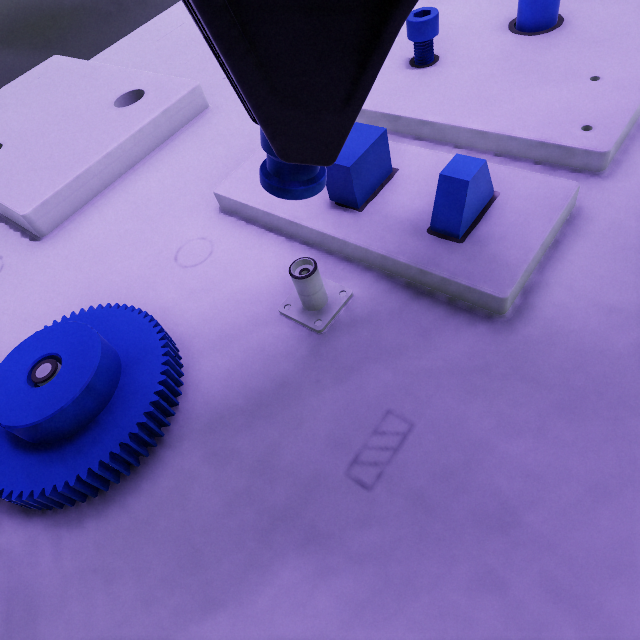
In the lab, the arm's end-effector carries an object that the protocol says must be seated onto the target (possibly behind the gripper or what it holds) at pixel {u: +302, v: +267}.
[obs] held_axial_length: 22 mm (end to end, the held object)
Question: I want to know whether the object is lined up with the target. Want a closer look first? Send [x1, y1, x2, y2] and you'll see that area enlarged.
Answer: [210, 80, 420, 290]
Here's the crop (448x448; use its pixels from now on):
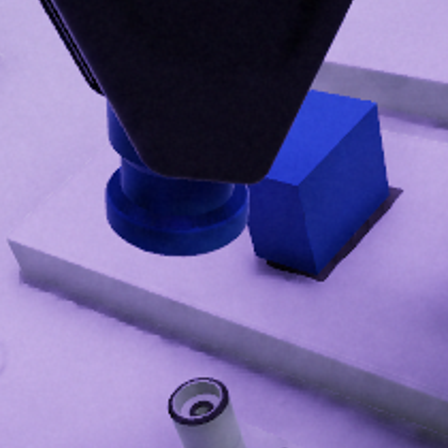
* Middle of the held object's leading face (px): (177, 217)
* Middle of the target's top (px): (197, 399)
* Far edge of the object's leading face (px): (163, 178)
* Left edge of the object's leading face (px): (106, 224)
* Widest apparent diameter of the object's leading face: 141 px
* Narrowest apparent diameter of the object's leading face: 80 px
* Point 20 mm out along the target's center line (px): (153, 282)
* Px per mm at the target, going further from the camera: 5.3
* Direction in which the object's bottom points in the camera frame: [-0.05, 0.65, 0.76]
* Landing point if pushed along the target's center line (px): (242, 416)

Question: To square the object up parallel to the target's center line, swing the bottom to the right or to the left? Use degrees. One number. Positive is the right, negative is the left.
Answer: 16

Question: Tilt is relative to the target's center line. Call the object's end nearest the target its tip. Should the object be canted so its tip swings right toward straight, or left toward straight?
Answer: Right

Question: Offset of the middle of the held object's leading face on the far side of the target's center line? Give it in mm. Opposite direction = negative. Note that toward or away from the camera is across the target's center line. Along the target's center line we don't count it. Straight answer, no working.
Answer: -5.8

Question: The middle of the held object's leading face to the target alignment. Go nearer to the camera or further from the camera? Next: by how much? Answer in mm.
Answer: Further, 5.8 mm
